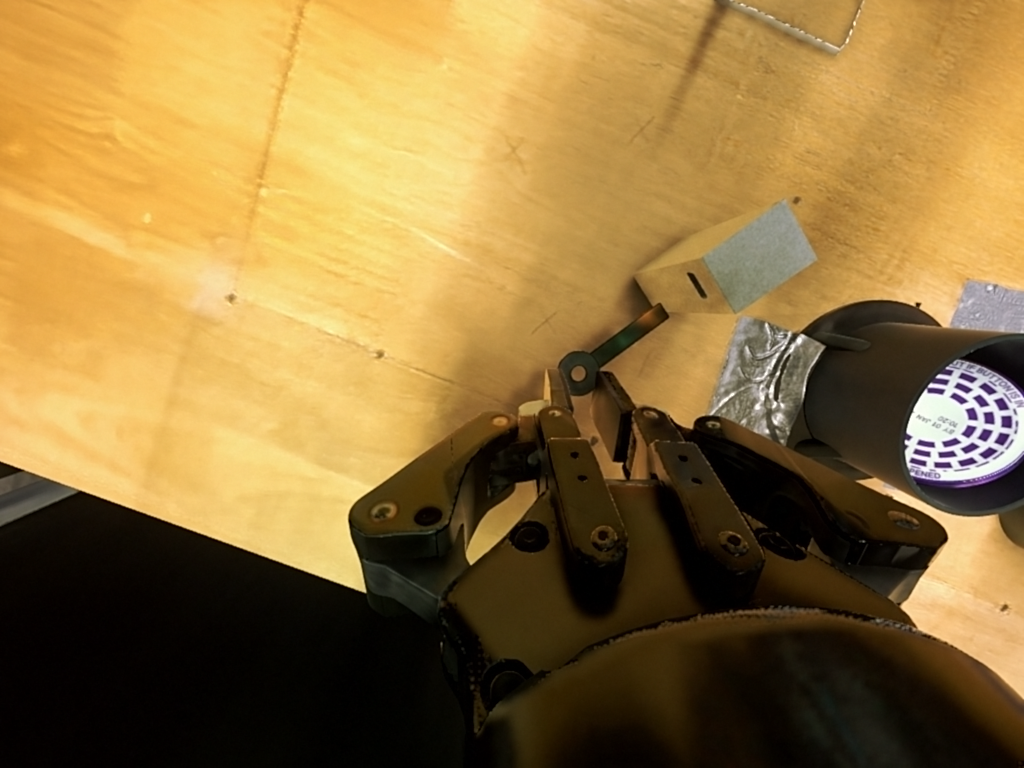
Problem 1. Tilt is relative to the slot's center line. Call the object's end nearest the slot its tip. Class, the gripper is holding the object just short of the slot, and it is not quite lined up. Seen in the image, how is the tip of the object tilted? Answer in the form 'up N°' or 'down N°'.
up 2°
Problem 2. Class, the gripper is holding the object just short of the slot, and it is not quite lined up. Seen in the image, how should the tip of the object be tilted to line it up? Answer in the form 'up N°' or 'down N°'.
down 2°
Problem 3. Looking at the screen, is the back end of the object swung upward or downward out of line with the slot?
downward
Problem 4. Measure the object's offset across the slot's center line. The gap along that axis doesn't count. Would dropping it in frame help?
No
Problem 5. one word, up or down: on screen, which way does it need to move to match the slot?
up
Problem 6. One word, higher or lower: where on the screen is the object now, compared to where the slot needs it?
lower
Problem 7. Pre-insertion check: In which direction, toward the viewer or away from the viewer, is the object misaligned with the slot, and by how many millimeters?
Away from the viewer, 9.8 mm
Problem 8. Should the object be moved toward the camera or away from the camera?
toward the camera
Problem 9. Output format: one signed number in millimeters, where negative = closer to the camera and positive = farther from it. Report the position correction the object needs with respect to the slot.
-9.8
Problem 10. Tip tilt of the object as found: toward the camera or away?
As found, the tip is tilted 2° away from the camera.
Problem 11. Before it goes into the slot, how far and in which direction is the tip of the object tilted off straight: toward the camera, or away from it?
2° away from the camera
